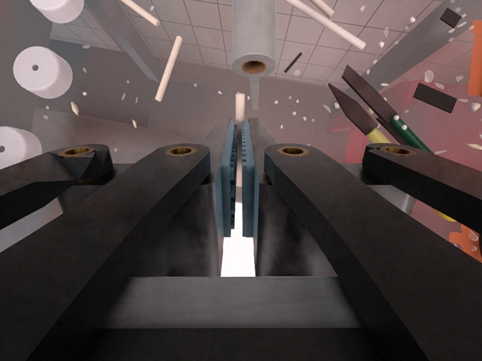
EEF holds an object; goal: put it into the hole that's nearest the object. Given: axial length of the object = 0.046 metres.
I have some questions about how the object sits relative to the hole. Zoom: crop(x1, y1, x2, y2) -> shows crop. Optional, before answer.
crop(180, 50, 310, 180)
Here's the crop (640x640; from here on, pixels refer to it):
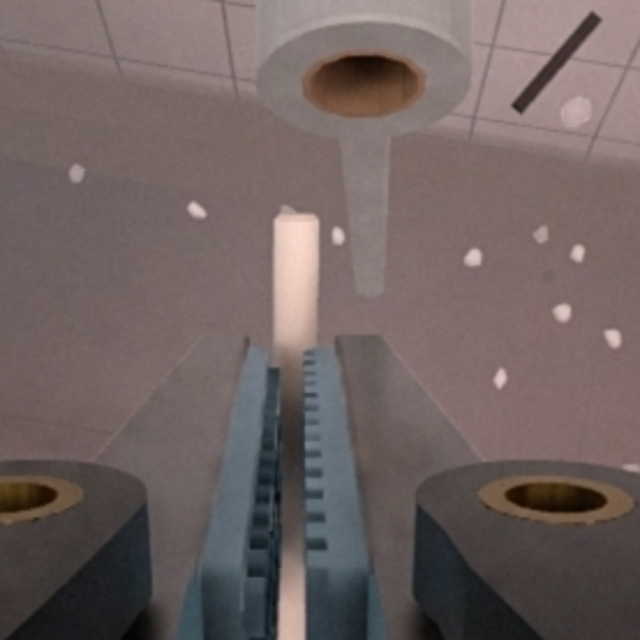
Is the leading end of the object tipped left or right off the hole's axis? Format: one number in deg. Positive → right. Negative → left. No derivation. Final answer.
1
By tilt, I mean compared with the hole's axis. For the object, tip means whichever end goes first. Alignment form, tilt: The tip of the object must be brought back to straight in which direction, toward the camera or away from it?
The tip must be brought back 27° away from the camera.
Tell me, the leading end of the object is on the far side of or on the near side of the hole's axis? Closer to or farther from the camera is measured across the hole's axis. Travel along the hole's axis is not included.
Far side
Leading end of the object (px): (296, 214)
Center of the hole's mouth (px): (363, 85)
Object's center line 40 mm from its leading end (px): (292, 615)
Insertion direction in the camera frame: [0.01, -1.00, 0.05]
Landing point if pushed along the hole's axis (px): (297, 97)
